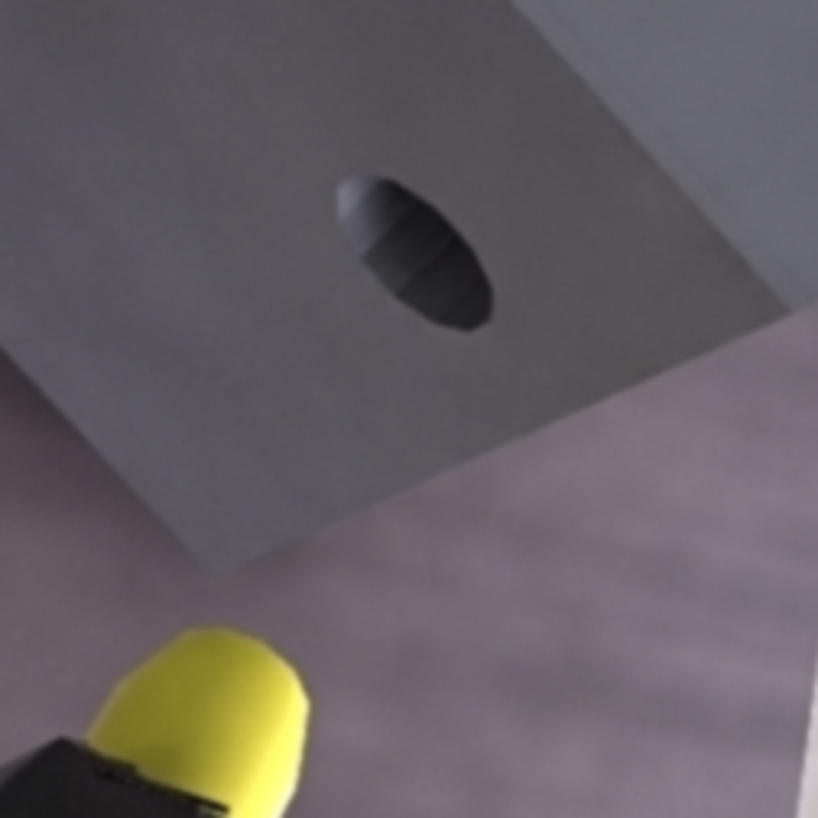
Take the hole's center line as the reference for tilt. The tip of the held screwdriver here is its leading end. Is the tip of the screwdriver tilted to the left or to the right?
The tip is tilted to the left.

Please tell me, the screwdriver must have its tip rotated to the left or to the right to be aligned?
To the right.

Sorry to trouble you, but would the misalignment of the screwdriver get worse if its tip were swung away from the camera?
Yes

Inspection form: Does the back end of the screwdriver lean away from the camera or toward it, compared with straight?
The back end leans 25.7° toward the camera.

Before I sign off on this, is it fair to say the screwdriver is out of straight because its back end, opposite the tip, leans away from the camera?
No

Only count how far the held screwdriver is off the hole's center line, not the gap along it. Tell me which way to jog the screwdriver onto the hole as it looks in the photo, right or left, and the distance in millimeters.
Left, 7.6 millimeters

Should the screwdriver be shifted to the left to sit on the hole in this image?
Yes

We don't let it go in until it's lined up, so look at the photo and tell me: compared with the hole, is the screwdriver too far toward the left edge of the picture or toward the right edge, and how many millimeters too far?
Toward the right edge, 7.6 mm
